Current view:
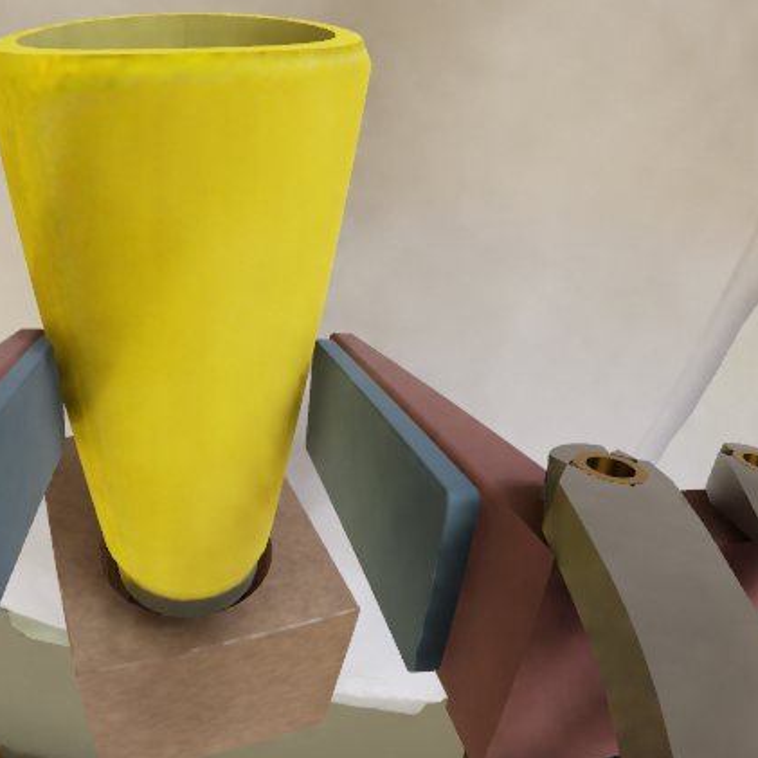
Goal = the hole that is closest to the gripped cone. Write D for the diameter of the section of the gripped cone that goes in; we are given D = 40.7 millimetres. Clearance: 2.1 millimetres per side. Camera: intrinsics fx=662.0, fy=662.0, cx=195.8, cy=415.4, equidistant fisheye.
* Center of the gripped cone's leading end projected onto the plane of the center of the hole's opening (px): [187, 588]
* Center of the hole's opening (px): [185, 547]
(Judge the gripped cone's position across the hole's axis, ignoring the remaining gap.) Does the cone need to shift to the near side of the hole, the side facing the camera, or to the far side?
far
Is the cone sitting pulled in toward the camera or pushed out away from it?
Pulled in toward the camera, 13.6 mm.
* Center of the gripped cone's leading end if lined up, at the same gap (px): [185, 518]
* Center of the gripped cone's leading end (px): [187, 559]
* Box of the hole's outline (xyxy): [98, 488, 272, 616]
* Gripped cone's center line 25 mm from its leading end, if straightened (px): [187, 480]
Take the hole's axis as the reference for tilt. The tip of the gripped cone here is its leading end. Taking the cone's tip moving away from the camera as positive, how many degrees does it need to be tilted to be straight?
-3°
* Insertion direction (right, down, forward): [-0.01, 0.80, 0.60]
